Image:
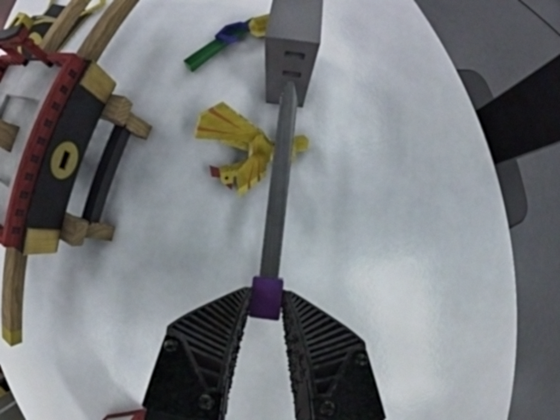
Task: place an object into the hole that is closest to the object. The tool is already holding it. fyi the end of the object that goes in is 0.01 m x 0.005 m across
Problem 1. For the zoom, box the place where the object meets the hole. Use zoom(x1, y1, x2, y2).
zoom(240, 50, 340, 150)
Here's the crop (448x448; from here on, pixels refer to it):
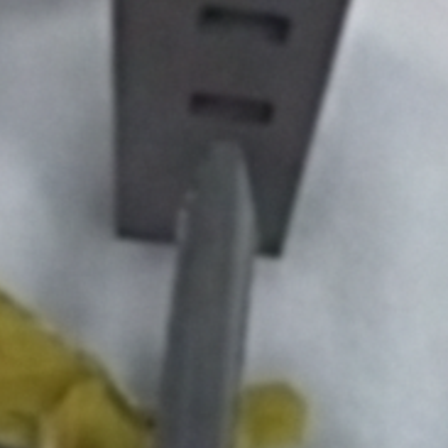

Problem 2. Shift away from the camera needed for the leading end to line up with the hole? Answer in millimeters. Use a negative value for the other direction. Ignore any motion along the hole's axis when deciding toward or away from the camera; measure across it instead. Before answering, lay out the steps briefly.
Leading end at (228, 148), hole at (231, 109)
Gap along the axis ≈ 4.1 mm
Pushed straight in, it lands at (231, 124)
Its miss has a component of 15.5 px away from the camera
Scale that way ≈ 3.92 px/mm
Offset = 15.5 / 3.92 = 4.0 mm
So: -4.0

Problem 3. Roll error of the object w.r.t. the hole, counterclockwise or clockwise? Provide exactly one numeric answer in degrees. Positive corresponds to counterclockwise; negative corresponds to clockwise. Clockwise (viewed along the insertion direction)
5

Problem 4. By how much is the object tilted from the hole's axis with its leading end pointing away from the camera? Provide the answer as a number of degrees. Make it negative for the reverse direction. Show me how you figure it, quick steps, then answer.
If it were straight, the object would be seen about 58° from end-on
It's seen about 55° from end-on
Its rear end leans 58 - 55 = 3° toward the camera, so its leading end points away from the camera
So: 3
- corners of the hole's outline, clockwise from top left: (191, 91), (275, 102), (270, 126), (188, 116)
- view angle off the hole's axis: 56°
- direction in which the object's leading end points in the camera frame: [0.11, -0.98, 0.13]
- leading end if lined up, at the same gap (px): (228, 133)
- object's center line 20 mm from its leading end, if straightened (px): (212, 274)
